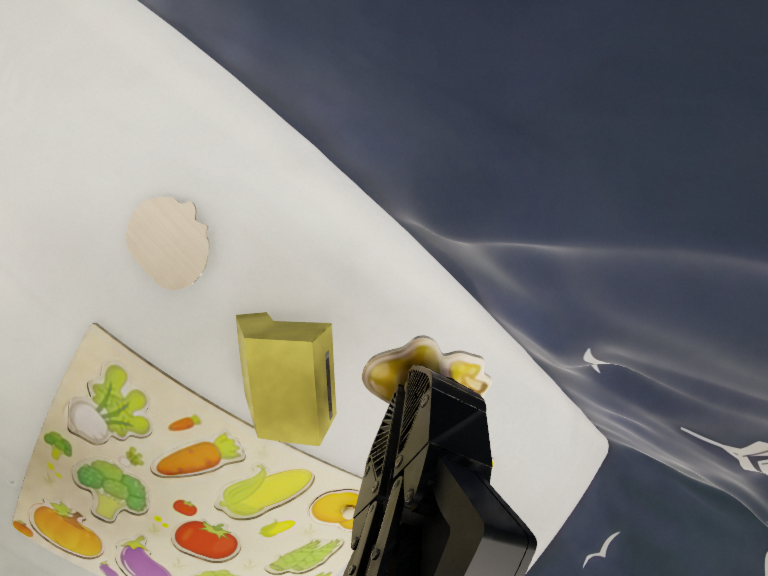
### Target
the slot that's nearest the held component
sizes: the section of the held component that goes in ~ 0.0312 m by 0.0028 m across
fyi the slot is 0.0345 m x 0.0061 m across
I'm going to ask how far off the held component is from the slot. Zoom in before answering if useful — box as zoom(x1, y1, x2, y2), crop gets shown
zoom(260, 230, 510, 480)
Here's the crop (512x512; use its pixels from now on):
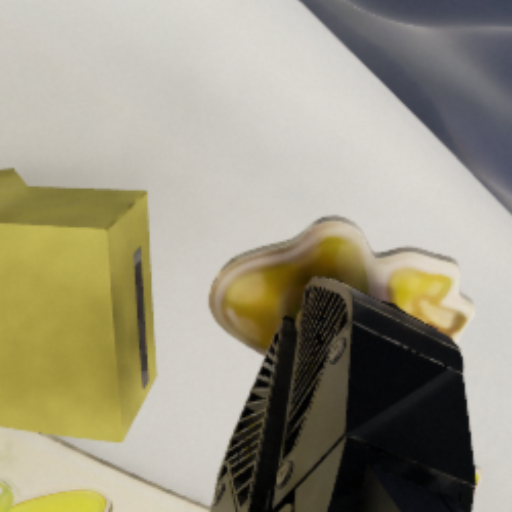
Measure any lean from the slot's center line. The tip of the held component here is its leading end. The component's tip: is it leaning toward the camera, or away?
away
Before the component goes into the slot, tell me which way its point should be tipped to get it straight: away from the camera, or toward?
Toward
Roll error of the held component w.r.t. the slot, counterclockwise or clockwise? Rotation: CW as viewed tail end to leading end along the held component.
counterclockwise
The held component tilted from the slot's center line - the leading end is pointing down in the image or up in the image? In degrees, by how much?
0°
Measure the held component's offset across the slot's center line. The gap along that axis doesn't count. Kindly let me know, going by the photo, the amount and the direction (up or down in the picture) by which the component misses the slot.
Up, 6.5 mm
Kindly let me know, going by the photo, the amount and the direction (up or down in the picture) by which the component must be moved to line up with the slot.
Down, 6.5 mm
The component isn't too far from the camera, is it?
No, it isn't.
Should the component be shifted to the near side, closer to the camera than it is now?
No
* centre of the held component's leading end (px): [209, 300]
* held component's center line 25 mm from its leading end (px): [306, 304]
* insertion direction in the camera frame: [-0.99, -0.01, 0.12]
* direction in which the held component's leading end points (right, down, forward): [-0.99, 0.00, 0.16]
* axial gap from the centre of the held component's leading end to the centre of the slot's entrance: 20.1 mm
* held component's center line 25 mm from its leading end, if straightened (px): [306, 303]
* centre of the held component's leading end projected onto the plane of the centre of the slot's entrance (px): [134, 296]
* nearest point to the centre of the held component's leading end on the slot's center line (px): [213, 325]
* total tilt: 2°
